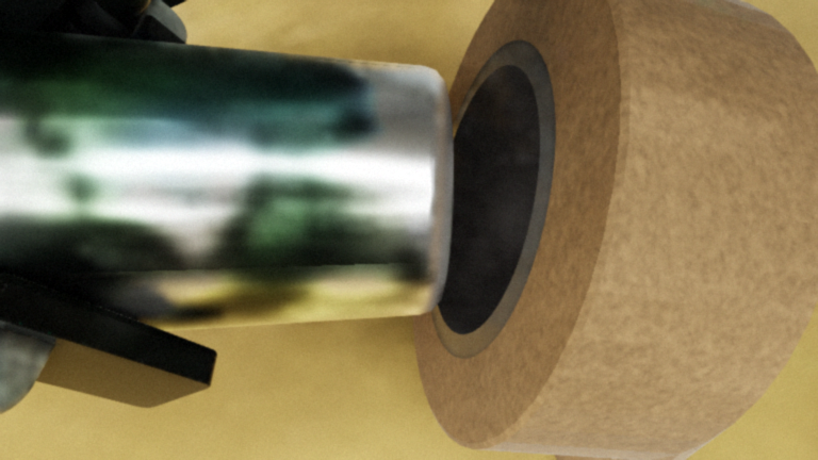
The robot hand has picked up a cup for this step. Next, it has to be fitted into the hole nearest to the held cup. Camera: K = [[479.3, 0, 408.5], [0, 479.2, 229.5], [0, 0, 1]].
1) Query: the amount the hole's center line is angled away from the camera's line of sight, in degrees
70.6°

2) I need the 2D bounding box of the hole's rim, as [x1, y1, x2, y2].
[432, 65, 539, 334]

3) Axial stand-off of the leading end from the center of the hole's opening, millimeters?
7 mm

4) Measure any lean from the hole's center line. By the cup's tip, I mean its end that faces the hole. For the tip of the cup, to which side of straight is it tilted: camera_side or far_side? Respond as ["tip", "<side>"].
["tip", "camera_side"]

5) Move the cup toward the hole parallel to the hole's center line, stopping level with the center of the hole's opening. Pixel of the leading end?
[473, 198]

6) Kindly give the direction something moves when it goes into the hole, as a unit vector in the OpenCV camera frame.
[0.96, 0.16, 0.22]

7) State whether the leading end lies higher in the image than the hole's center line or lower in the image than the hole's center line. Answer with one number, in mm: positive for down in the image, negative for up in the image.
0

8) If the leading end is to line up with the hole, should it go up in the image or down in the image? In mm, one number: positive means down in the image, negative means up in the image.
0

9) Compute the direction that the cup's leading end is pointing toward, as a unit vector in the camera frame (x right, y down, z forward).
[1.00, 0.01, 0.03]

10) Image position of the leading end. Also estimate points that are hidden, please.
[441, 193]

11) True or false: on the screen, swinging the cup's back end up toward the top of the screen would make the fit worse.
False

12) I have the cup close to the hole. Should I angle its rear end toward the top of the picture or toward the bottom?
Top

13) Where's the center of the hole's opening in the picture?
[473, 200]
